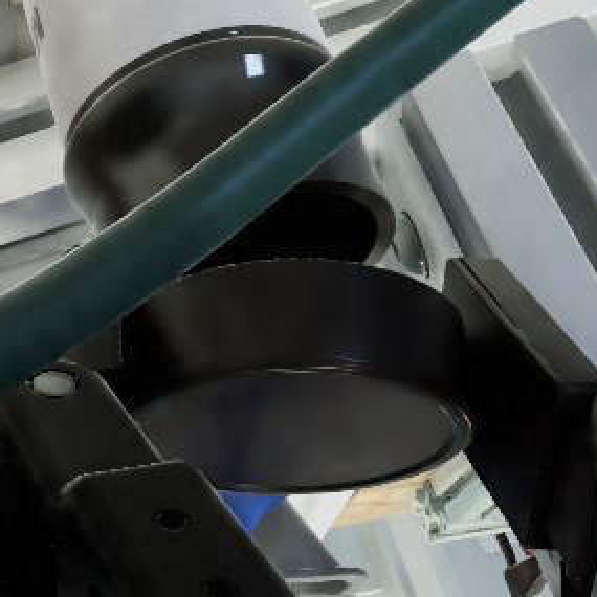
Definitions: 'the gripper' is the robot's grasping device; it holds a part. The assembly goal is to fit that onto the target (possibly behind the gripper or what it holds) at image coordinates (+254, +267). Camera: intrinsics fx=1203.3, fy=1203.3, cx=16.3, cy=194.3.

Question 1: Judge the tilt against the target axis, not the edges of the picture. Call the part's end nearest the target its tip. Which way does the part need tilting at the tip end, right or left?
Left
